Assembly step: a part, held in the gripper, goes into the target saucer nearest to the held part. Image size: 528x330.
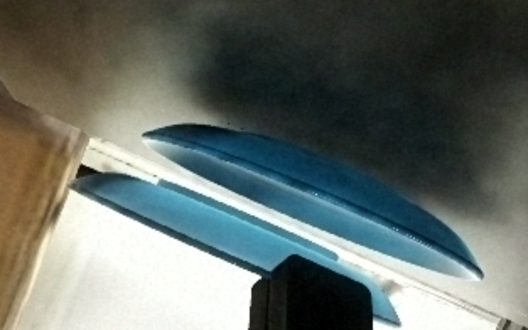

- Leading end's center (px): [248, 216]
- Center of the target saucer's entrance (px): [304, 210]
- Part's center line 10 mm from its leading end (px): [234, 249]
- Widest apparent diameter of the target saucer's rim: 348 px
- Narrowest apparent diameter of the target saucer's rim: 29 px
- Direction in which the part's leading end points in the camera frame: [0.39, -0.92, -0.03]
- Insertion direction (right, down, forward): [0.39, -0.92, -0.02]
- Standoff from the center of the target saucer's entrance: 7.8 mm
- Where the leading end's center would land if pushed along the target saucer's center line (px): [259, 191]
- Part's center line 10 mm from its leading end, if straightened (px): [234, 249]
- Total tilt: 0 degrees
